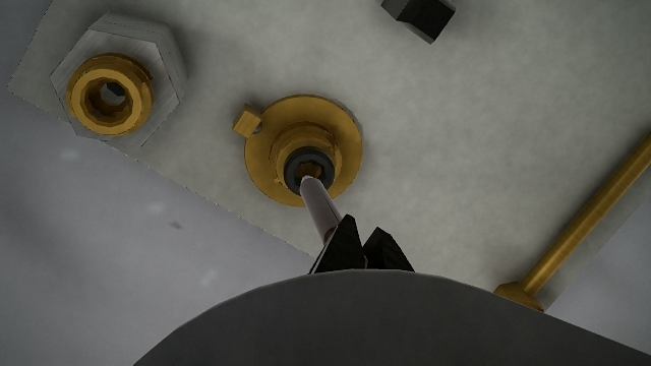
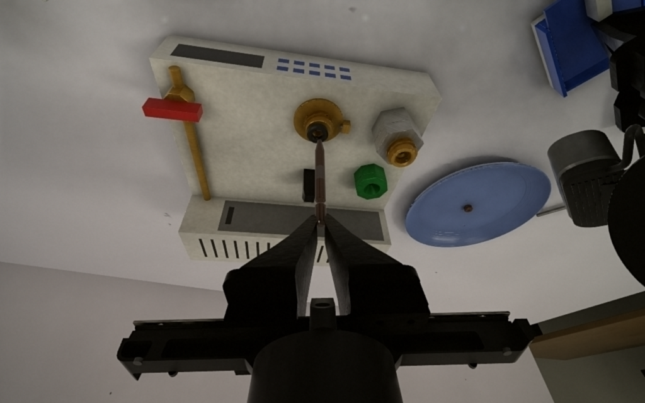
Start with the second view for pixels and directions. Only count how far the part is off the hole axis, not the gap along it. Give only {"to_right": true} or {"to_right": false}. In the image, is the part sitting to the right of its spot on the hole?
{"to_right": true}

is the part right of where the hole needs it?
yes

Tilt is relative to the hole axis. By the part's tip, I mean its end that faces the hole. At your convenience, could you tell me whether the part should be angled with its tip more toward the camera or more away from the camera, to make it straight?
Away
